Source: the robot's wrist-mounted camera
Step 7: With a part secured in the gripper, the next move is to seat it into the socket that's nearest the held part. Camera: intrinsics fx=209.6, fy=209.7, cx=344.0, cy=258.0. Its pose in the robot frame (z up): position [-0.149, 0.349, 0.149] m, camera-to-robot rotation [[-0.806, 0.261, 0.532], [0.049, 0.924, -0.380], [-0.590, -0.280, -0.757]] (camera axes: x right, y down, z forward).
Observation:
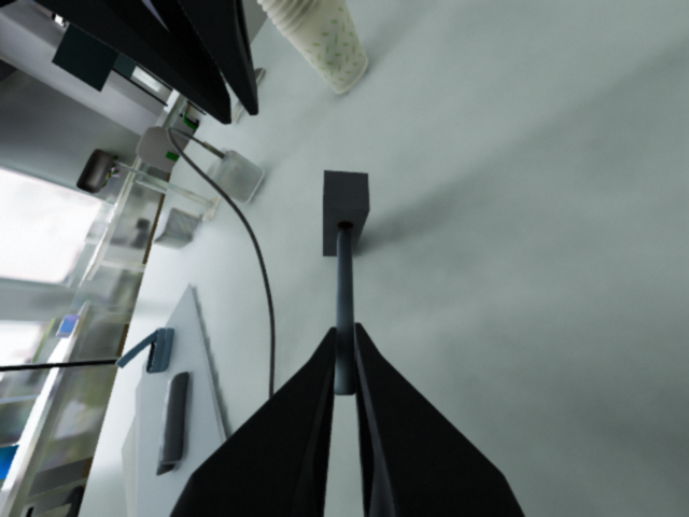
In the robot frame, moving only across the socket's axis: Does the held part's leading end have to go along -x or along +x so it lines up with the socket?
-x
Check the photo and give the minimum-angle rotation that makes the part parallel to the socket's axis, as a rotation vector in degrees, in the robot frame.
[-11, 1, -8]
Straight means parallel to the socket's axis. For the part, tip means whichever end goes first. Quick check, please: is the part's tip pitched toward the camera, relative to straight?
No
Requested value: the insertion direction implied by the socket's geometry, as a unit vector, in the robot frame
[-0.06, -1.00, 0.00]
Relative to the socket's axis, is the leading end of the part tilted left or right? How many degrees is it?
0°
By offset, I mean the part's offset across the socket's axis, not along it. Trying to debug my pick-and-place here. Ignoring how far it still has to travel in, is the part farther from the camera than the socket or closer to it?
Farther
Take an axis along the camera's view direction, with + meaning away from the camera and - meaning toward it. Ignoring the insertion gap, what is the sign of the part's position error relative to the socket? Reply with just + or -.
+
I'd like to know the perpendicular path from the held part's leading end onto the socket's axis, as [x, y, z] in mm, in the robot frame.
[-5.3, 0.3, 6.6]
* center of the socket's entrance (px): [345, 225]
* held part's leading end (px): [344, 233]
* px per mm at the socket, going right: 1.5
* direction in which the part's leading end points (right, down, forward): [0.00, -0.83, 0.56]
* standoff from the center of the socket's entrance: 1.7 mm
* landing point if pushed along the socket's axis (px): [344, 231]
